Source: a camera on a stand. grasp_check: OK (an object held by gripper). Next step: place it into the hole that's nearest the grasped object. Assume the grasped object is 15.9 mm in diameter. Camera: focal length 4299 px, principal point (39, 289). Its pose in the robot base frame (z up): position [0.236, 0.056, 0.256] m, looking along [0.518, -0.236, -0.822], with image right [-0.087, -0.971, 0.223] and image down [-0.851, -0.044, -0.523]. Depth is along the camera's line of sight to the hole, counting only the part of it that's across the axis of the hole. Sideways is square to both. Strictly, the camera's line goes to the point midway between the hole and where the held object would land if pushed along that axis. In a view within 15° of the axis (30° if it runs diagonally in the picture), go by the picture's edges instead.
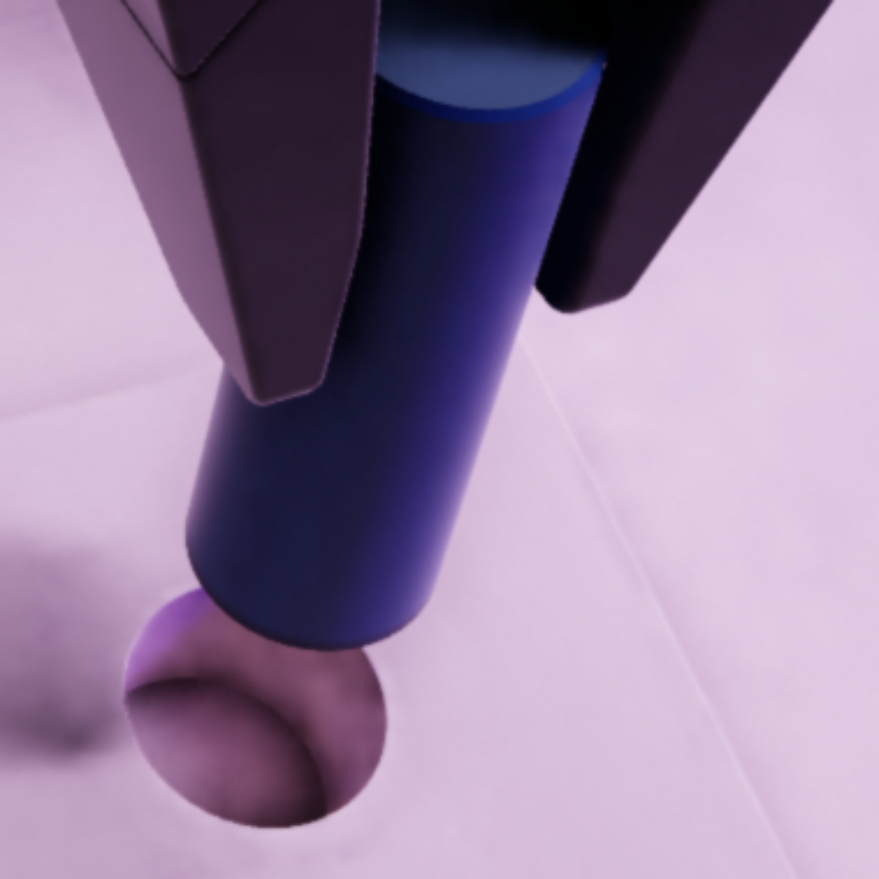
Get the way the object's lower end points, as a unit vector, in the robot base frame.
[-0.12, -0.10, -0.99]

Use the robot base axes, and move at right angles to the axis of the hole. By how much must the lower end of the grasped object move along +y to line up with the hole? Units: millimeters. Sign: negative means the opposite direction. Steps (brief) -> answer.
Move right ≈ 1.9 mm, along [-0.55, -0.83, 0.00]
Move farther from the camera ≈ -3.0 mm, along [0.83, -0.55, 0.00]
y: 1.9 × -0.83 + -3.0 × -0.55 = 0.1 mm
=> 0.1

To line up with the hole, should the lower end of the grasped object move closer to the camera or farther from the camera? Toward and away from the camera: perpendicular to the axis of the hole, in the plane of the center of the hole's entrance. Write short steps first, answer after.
Lower end at (311, 548), hole at (256, 702)
Gap along the axis ≈ 14.1 mm
Pushed straight in, it lands at (250, 652)
Its miss has a component of 40.2 px farther from the camera
Scale that way ≈ 13.36 px/mm
Offset = 40.2 / 13.36 = 3.0 mm
=> closer

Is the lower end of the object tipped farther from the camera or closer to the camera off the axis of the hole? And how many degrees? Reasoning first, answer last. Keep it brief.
Lower end at (311, 548)
30 mm back along its center line: (399, 238)
If it were straight, that would be at (459, 293)
The difference has a component of 21.3 px farther from the camera
At about 14.25 px/mm, that's 21.3 / 14.25 = 1.5 mm
Its top leans asin(1.5 / 30) = 3° that way, so its lower end points closer to the camera
=> closer, 3°

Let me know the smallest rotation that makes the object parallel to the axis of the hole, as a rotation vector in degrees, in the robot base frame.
[6, -7, 0]

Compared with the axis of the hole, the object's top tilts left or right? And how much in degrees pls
left, 9°

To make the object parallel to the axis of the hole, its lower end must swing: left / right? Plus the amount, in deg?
left, 9°
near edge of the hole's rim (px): (196, 805)
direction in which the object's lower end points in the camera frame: [-0.12, 0.63, 0.77]
